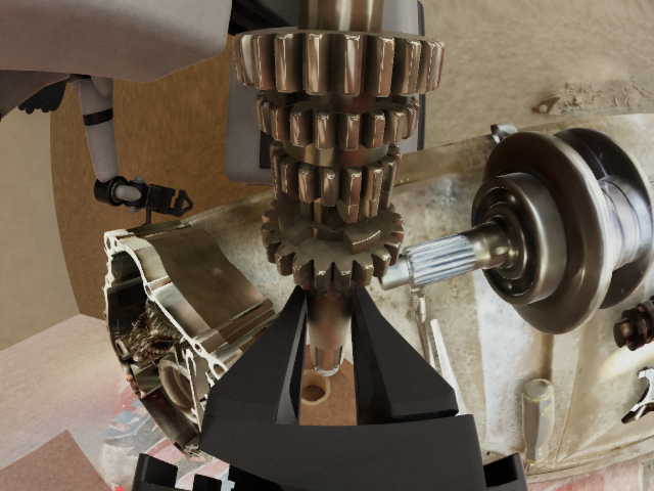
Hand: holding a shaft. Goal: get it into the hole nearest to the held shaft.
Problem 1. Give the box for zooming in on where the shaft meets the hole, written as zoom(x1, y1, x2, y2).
zoom(290, 310, 410, 430)
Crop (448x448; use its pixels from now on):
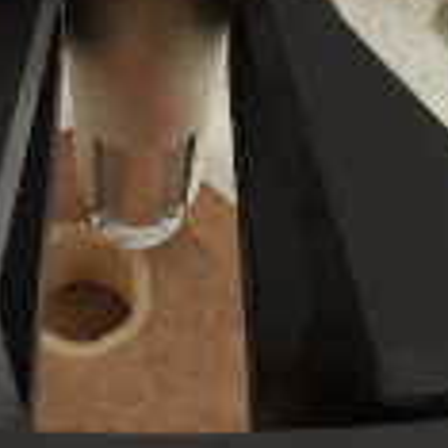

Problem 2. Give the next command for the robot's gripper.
Shift the shaft 11.0 mm left and 9.7 mm towards the camera. Then guide it straight in.

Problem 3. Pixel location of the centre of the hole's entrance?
(79, 288)

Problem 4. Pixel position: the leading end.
(136, 206)

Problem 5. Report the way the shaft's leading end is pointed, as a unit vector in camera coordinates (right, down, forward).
[-0.02, 0.71, 0.70]

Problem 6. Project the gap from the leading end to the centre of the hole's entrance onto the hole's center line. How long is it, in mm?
Can't tell exactly from this far: roughly 0 to 23 mm. A closer look would settle it.

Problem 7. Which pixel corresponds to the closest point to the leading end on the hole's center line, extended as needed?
(75, 258)

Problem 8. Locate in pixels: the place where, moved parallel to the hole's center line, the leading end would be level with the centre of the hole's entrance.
(135, 240)

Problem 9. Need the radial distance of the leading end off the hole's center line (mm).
14.7 mm
